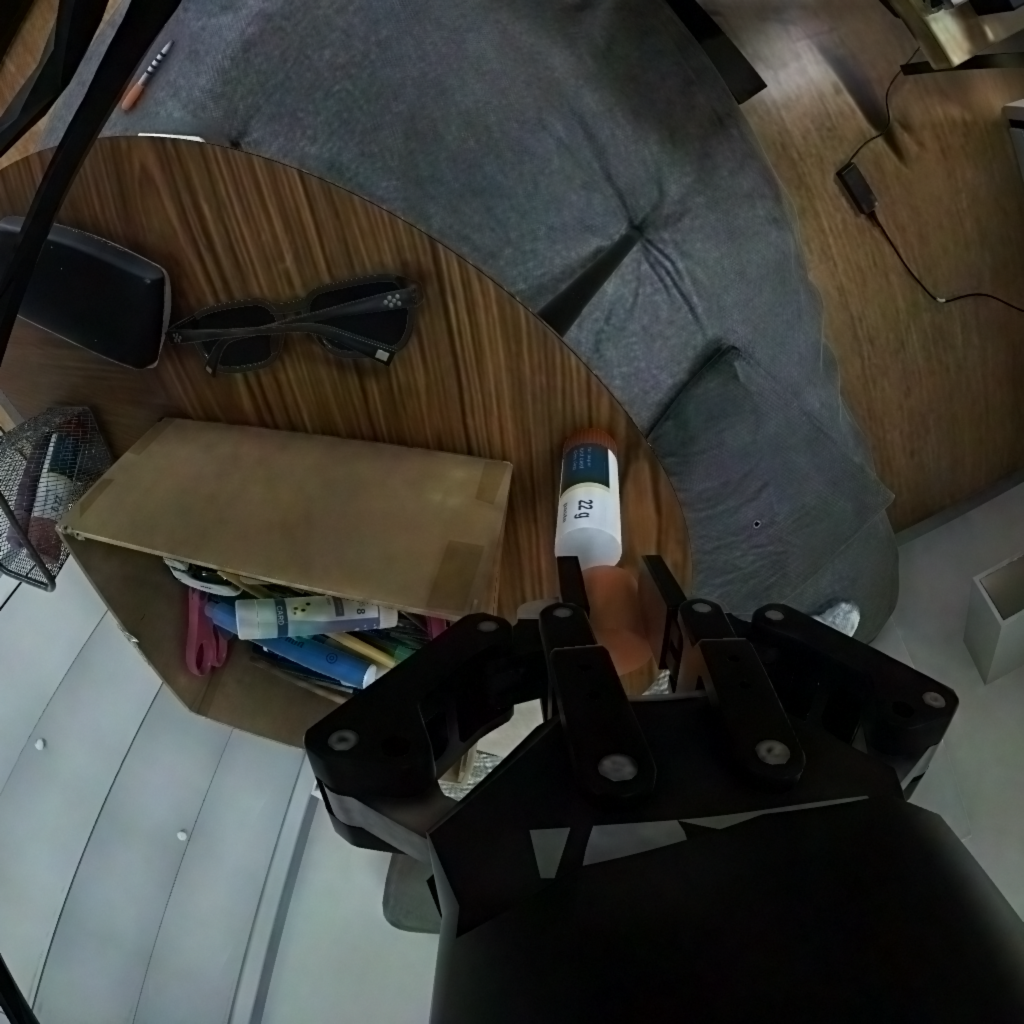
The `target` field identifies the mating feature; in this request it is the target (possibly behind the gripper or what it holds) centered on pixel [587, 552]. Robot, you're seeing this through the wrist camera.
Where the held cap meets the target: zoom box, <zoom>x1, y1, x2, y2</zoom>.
<zoom>470, 480, 730, 740</zoom>
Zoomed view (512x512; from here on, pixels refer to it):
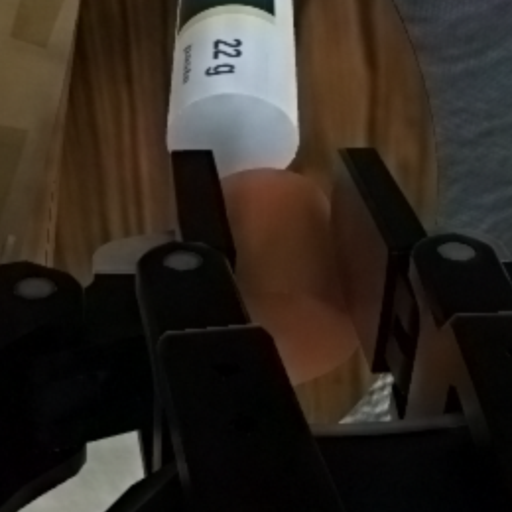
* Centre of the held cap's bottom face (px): (257,224)
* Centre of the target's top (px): (232,142)
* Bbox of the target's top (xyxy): [167, 93, 299, 187]
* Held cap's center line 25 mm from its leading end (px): (274,324)
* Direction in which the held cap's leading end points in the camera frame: [0.02, -0.55, 0.83]
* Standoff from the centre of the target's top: 22.6 mm
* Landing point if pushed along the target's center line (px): (258,139)
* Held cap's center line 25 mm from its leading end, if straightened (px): (255,335)
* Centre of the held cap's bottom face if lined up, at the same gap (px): (229,227)
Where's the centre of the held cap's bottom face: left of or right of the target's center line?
Right
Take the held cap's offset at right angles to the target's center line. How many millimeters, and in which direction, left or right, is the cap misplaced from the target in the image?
5.3 mm, right
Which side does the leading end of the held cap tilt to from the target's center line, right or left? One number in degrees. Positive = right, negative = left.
-7
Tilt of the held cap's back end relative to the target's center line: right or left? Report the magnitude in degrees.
Right, 7 degrees
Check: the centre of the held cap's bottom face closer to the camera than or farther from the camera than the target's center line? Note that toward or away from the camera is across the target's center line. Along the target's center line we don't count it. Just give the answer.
Closer
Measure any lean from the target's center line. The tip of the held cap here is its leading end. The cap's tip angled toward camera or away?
away
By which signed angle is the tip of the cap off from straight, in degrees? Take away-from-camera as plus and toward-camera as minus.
+6°
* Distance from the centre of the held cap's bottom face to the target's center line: 5.4 mm
